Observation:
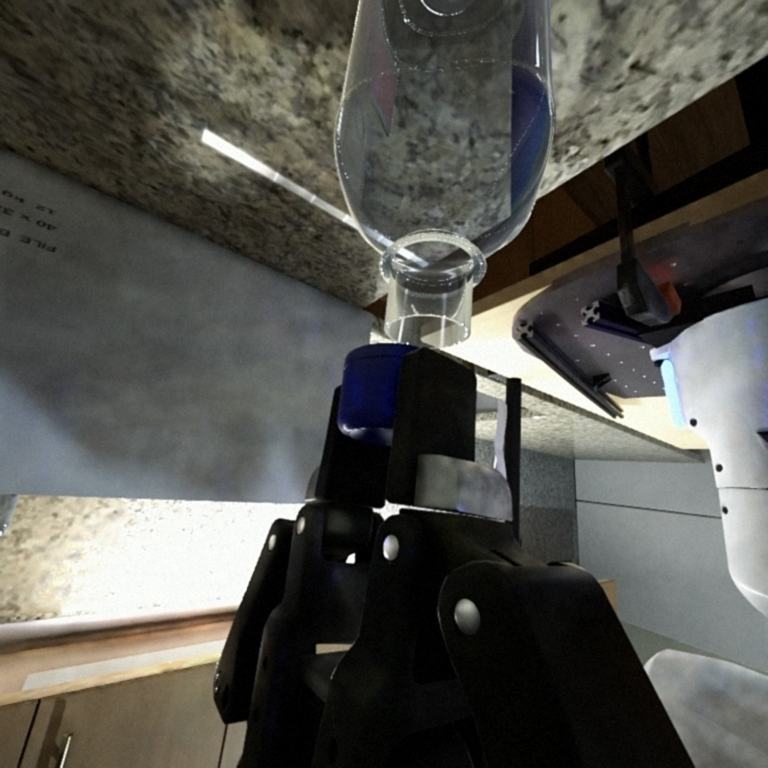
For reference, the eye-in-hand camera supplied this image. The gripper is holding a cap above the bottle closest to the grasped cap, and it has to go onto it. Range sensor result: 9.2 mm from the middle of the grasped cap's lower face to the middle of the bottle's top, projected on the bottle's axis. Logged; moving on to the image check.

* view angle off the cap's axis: 66 deg
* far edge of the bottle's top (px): (423, 348)
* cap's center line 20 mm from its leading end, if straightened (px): (388, 431)
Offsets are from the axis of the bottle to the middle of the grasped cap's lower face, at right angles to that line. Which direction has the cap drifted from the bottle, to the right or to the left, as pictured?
It has drifted to the left.
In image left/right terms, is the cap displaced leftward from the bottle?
Yes
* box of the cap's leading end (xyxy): [345, 341, 445, 384]
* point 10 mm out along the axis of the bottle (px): (424, 364)
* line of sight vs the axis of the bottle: 66 deg
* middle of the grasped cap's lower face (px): (394, 366)
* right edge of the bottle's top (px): (470, 336)
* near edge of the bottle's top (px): (430, 312)
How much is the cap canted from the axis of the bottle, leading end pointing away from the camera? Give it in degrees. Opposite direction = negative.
+6
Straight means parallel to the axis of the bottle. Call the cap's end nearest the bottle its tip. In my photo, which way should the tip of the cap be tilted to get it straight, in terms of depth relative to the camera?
Toward the camera
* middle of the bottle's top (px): (426, 332)
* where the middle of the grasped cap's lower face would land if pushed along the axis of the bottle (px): (397, 338)
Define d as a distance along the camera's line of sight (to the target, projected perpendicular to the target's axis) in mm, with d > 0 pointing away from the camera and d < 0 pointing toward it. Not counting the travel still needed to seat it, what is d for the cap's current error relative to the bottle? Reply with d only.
5.9
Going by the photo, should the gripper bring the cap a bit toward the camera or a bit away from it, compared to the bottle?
A bit toward the camera, 5.9 mm.
